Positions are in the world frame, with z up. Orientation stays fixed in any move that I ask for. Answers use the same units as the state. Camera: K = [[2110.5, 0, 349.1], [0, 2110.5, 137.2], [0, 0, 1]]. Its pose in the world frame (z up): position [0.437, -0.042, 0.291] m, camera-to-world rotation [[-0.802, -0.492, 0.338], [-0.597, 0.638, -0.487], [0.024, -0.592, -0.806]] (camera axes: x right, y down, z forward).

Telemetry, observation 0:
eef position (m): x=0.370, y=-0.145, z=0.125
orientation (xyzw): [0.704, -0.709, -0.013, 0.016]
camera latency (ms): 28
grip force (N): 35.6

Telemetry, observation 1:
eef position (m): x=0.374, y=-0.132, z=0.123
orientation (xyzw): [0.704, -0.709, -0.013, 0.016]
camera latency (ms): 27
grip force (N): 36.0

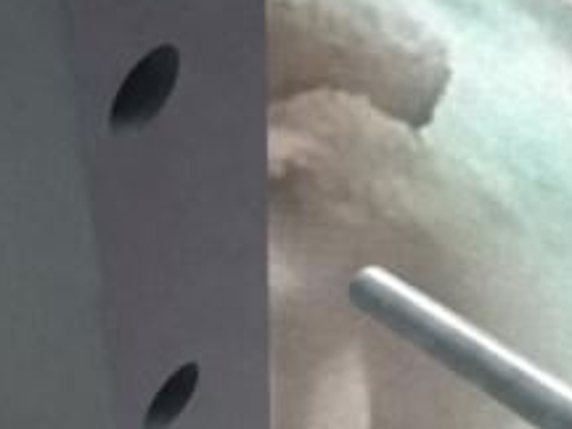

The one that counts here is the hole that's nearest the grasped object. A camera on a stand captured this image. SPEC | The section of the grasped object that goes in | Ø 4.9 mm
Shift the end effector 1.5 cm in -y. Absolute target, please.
x=0.374, y=-0.147, z=0.123

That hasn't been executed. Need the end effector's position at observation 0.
x=0.370, y=-0.145, z=0.125

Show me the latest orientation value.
[0.704, -0.709, -0.013, 0.016]
